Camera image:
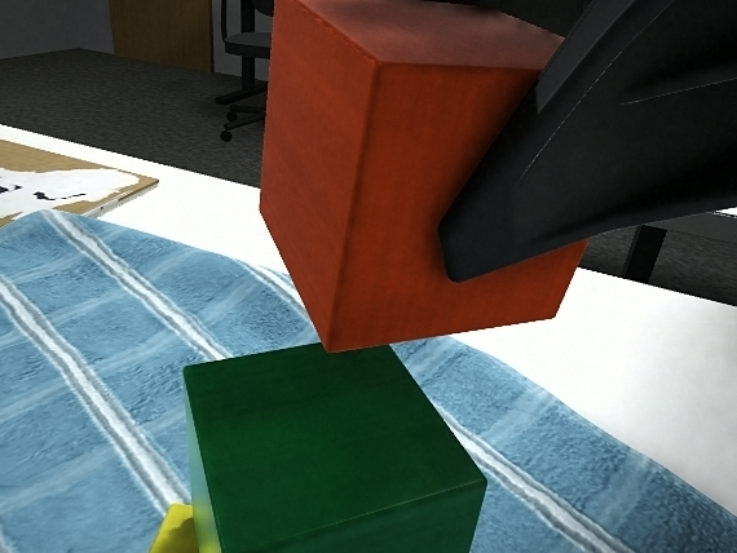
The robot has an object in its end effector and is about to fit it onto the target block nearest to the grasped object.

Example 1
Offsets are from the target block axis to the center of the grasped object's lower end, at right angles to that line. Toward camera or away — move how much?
22 mm toward the camera.
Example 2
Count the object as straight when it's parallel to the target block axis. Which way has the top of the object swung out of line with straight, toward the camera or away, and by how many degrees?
Toward the camera, 4.1°
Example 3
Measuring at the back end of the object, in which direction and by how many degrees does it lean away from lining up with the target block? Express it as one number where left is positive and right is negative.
-4.6°
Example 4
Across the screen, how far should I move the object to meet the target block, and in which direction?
12 mm to the left
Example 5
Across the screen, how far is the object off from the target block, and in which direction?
12 mm to the right
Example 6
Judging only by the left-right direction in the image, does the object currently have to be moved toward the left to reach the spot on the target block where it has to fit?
Yes
